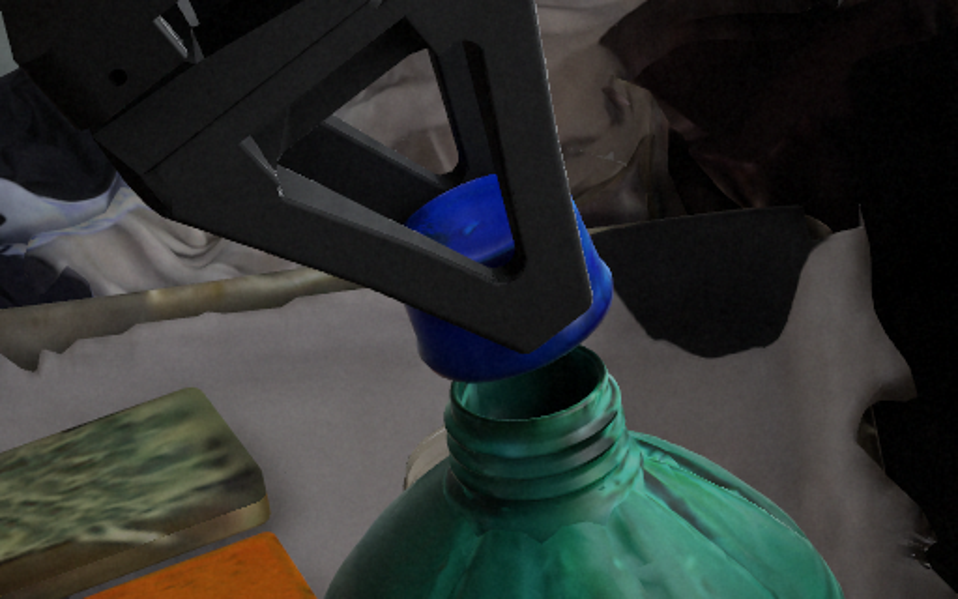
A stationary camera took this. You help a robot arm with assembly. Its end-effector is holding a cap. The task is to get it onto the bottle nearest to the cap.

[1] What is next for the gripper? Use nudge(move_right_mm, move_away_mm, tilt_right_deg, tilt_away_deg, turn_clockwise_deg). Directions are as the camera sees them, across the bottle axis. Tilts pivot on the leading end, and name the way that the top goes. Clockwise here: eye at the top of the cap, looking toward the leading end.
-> nudge(0.1, -0.4, 12, 1, 0)
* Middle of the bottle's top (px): [527, 379]
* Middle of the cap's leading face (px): [517, 320]
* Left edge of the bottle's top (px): [448, 392]
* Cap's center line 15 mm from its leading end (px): [487, 248]
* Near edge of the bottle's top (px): [534, 422]
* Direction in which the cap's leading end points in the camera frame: [0.35, 0.80, 0.49]
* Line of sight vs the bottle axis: 59°
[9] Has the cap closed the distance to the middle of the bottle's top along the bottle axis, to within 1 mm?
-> No
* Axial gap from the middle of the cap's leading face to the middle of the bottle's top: 11.5 mm
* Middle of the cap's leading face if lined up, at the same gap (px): [518, 321]
